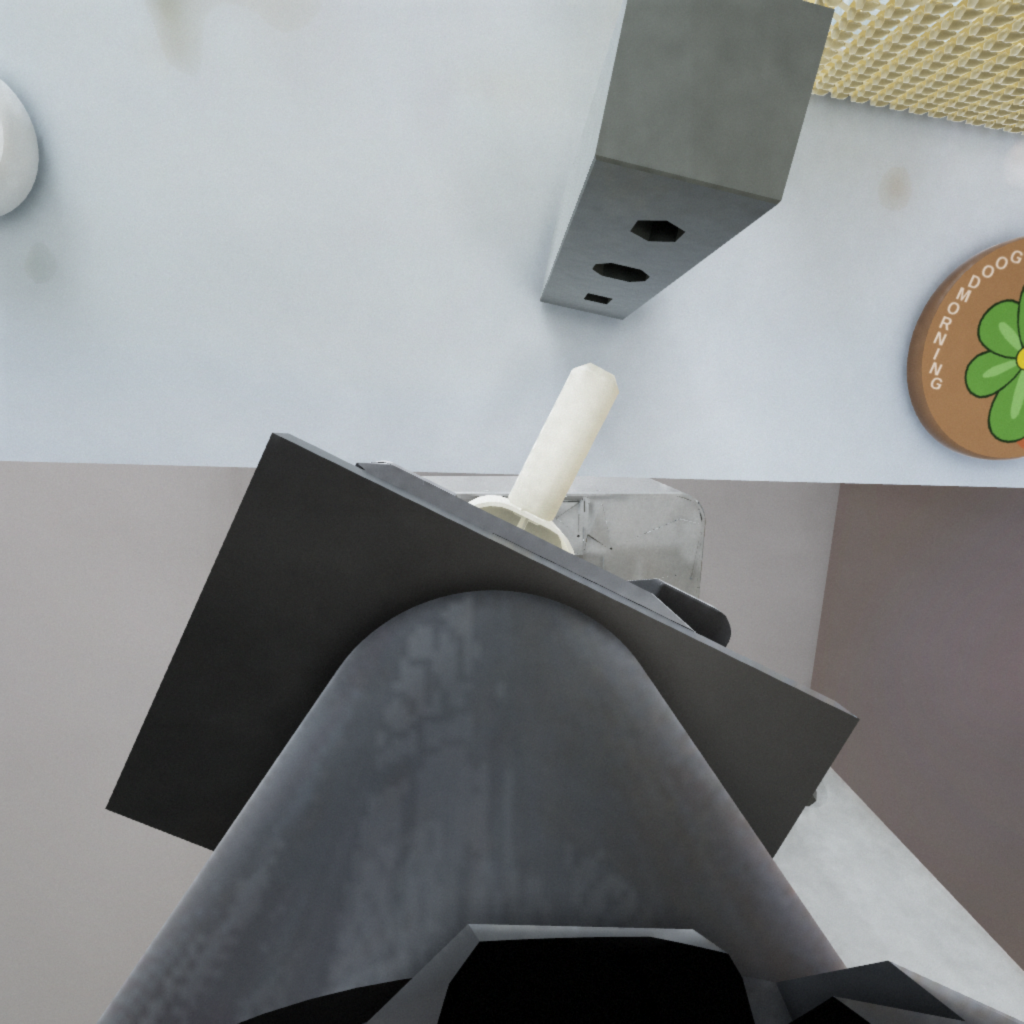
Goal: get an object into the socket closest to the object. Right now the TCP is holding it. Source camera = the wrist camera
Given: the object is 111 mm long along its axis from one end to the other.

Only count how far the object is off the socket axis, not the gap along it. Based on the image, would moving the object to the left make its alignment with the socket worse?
No
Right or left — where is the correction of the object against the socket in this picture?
Left
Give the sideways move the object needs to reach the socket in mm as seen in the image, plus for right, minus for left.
-1 mm
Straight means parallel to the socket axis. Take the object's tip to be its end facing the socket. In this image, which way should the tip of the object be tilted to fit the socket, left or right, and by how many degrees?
Left, 14.4 degrees
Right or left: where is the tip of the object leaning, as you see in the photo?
right
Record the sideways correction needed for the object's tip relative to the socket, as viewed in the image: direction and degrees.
Left, 14.4°
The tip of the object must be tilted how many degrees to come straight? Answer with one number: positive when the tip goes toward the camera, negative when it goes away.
+6.5°
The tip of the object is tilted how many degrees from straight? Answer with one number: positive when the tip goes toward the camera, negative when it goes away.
-6.5°
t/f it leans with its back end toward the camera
true
